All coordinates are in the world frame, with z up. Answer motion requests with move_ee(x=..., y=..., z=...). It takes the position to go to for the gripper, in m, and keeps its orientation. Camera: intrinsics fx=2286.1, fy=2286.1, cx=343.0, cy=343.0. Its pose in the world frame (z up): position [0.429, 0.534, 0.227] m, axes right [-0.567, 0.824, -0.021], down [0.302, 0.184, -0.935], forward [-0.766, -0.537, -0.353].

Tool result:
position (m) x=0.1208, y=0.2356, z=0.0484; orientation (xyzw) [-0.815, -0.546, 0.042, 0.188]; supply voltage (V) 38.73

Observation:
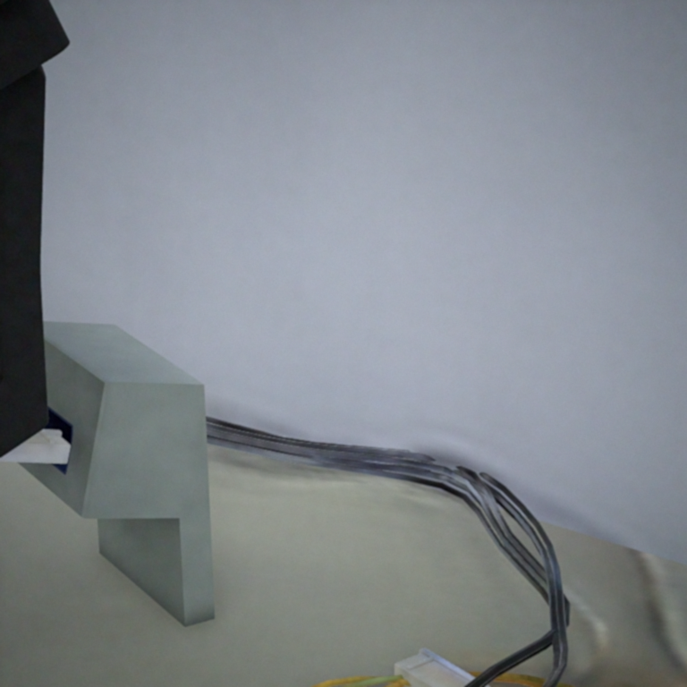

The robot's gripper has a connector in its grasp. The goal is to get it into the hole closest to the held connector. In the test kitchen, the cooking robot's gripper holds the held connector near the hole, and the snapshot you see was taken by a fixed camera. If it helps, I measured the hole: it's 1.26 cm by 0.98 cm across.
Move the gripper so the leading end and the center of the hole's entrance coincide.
move_ee(x=0.1151, y=0.2282, z=0.0461)

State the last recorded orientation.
[-0.815, -0.546, 0.042, 0.188]

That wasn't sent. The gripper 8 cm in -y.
move_ee(x=0.1208, y=0.1556, z=0.0484)
